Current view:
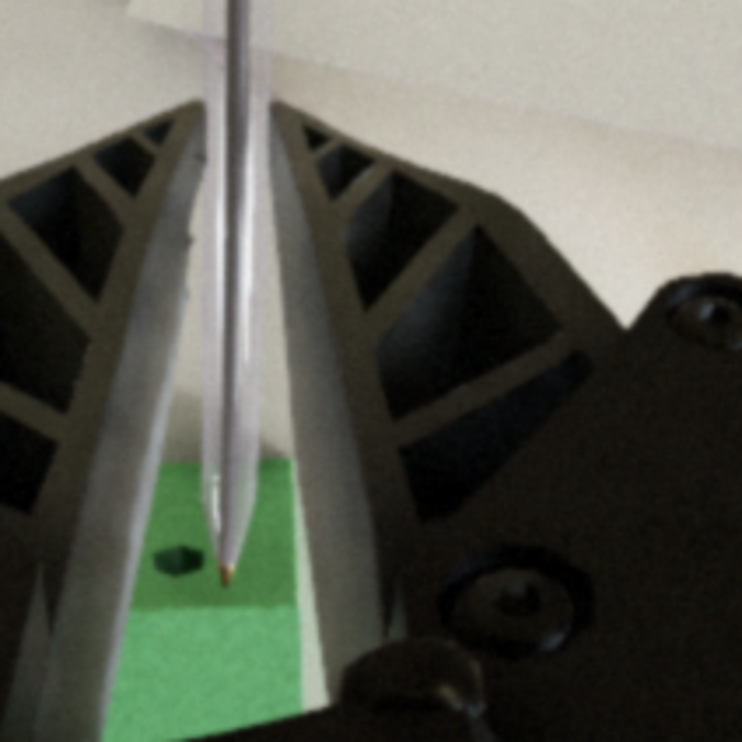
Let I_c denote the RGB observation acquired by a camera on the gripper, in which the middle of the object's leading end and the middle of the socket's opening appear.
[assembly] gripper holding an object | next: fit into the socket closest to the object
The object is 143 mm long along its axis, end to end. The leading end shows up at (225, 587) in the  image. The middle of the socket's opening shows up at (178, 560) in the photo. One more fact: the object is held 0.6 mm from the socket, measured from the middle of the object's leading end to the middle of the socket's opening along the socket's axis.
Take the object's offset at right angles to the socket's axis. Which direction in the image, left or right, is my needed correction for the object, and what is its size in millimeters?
Left, 6 mm
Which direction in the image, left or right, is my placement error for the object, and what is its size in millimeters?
Right, 6 mm
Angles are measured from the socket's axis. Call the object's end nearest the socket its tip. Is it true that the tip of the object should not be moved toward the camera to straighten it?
No
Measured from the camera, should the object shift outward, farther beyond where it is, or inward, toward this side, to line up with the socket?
Outward
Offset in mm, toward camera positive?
9 mm
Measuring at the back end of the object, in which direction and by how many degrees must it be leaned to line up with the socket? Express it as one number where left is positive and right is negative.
+4°
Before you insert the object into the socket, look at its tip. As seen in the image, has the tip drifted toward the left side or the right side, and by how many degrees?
The left side, 4 degrees
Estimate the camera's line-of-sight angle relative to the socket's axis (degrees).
55
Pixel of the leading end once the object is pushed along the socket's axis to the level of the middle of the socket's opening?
(225, 591)
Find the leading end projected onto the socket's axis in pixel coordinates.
(177, 557)
